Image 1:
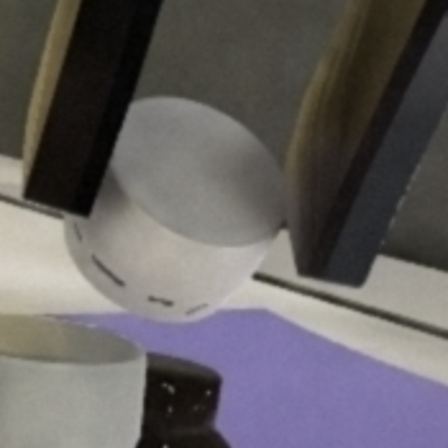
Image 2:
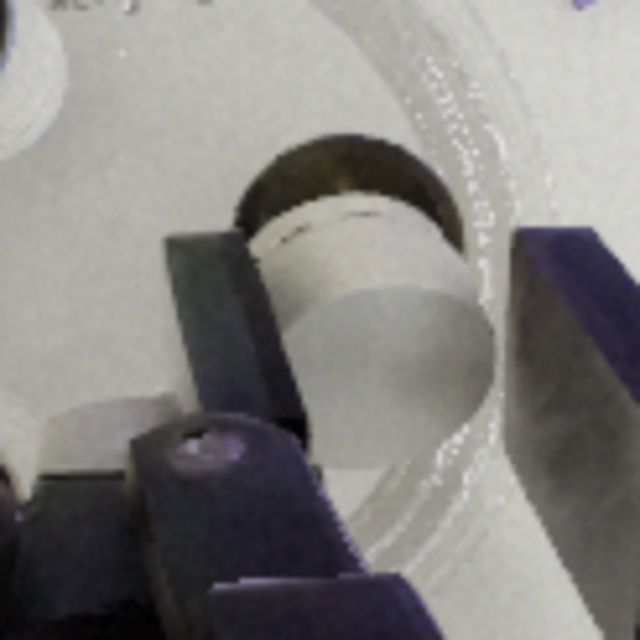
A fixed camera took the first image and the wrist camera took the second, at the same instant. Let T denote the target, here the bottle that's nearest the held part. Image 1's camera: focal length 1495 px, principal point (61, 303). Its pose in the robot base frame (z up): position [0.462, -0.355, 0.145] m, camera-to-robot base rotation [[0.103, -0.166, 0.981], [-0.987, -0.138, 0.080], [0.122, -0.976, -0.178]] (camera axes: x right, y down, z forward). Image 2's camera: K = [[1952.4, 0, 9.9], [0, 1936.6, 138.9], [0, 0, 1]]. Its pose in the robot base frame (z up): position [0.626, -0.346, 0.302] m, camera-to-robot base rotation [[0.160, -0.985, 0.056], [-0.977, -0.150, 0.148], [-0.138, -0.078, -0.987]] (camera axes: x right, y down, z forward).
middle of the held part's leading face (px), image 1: (149, 248)
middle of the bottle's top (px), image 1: (143, 367)
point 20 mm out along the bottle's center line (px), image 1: (167, 196)
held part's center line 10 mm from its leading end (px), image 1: (185, 189)
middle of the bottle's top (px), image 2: (350, 246)
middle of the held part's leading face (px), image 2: (338, 284)
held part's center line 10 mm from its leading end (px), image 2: (366, 355)
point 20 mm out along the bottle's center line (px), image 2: (358, 241)
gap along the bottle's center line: 14.4 mm
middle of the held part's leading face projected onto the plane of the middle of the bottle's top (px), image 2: (333, 285)
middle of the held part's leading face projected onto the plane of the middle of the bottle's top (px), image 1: (132, 373)

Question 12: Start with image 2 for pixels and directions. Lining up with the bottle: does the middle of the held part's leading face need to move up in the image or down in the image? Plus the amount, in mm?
up, 3.8 mm

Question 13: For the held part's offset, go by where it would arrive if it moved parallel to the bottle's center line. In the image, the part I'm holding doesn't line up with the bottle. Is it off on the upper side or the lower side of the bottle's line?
lower

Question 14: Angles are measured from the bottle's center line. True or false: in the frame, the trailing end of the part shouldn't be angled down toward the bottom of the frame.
True

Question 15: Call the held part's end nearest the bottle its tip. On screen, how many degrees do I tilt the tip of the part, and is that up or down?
38.4°, down

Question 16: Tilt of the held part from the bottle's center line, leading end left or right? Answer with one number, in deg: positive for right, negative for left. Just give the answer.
-12.3

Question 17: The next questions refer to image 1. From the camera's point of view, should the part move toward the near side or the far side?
Toward the far side.

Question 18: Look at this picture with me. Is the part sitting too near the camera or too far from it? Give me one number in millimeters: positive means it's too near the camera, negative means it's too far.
+4.0 mm
